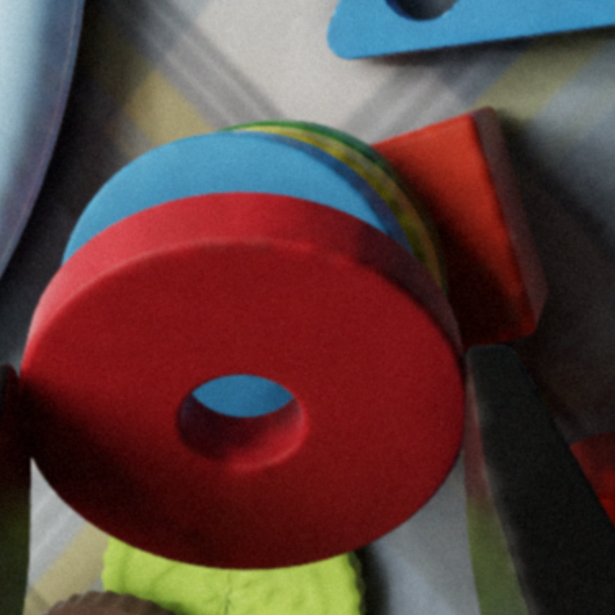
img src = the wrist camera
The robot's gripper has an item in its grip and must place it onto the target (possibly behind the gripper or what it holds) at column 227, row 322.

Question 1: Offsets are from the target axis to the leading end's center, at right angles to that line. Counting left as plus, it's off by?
-7 mm
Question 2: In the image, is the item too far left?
No
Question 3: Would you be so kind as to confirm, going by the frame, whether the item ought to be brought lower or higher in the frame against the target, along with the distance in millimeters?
Higher, 1 mm
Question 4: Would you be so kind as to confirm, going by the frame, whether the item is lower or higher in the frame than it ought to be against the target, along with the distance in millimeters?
Lower, 1 mm
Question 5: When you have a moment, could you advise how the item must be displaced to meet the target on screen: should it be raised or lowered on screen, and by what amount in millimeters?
Raised, 1 mm
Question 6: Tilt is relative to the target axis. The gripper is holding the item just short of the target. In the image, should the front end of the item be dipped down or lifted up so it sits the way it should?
down
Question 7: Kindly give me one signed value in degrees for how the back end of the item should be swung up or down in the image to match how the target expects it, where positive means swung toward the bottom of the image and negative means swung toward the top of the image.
-27°
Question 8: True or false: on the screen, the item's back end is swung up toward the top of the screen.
False
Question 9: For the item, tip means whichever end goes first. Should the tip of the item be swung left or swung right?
It should be swung right.
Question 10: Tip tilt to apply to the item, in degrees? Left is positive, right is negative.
-14°
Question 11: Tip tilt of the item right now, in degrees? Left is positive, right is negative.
+14°
